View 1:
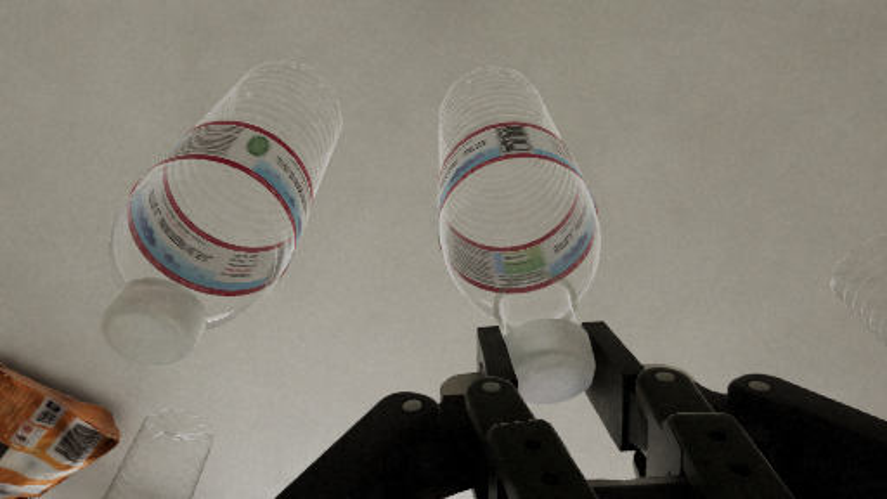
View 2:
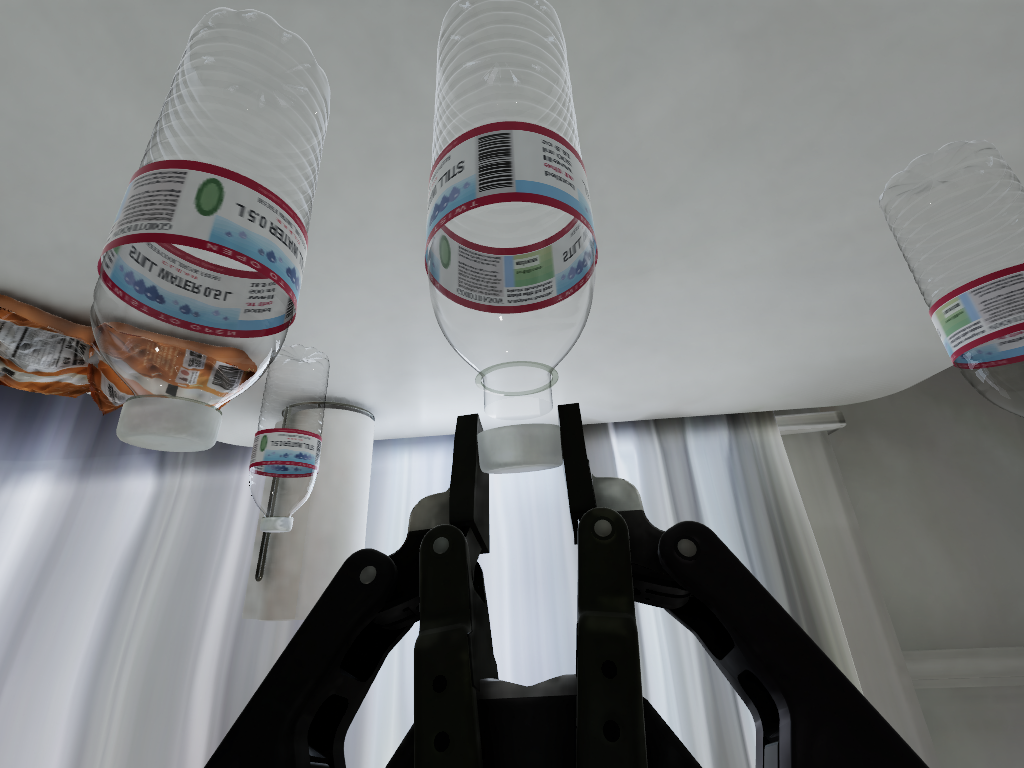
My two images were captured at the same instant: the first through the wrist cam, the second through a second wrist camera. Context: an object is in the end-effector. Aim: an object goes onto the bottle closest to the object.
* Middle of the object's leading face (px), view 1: (542, 348)
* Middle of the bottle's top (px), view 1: (540, 327)
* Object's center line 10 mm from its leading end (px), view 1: (548, 375)
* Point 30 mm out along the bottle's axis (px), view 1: (559, 404)
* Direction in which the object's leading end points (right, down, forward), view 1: [-0.04, -0.65, 0.76]
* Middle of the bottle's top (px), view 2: (518, 409)
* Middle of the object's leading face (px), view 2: (519, 432)
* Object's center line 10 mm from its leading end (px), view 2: (522, 463)
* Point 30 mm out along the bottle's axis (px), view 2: (524, 504)
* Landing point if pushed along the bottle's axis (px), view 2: (518, 411)
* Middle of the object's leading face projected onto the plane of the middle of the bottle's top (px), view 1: (538, 332)
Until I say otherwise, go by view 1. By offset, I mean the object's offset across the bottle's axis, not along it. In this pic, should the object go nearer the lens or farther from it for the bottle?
Nearer
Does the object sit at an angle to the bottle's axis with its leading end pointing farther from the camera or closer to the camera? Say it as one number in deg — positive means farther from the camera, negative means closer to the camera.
-6.7
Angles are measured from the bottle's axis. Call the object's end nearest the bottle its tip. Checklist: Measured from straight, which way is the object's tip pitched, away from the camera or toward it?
The tip is pitched 6.7° toward the camera.
